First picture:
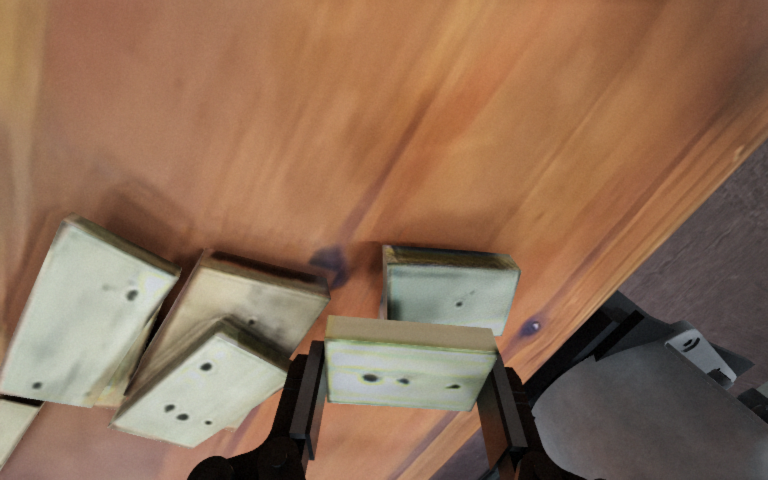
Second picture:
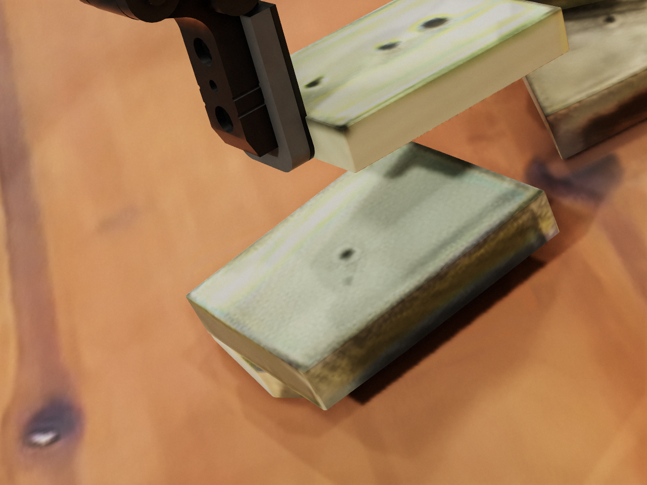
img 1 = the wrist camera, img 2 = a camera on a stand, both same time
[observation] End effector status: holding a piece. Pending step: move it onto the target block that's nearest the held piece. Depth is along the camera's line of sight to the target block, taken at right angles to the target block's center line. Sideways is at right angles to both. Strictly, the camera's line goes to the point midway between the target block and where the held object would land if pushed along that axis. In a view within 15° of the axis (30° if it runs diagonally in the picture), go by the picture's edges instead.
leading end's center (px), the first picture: x=403, y=355
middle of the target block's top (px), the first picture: x=452, y=304
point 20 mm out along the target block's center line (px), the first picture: x=469, y=334
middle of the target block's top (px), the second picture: x=359, y=244
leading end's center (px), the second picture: x=402, y=89
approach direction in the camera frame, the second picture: [0.34, 0.67, 0.66]
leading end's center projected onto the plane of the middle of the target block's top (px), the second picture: x=429, y=155
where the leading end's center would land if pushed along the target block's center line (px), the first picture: x=392, y=319

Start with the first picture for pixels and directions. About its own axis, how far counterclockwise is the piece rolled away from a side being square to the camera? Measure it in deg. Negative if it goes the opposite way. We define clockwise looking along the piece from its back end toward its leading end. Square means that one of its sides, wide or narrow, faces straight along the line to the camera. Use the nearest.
-7

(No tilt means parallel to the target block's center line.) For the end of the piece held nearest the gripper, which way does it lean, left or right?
left

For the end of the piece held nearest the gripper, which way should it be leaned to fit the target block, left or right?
right

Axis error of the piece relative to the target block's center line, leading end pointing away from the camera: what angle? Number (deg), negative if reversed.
-1

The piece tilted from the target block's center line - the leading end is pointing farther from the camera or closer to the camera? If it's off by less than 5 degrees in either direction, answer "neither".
neither

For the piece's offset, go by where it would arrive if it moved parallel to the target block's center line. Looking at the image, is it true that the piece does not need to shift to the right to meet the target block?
No

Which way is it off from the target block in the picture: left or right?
Left
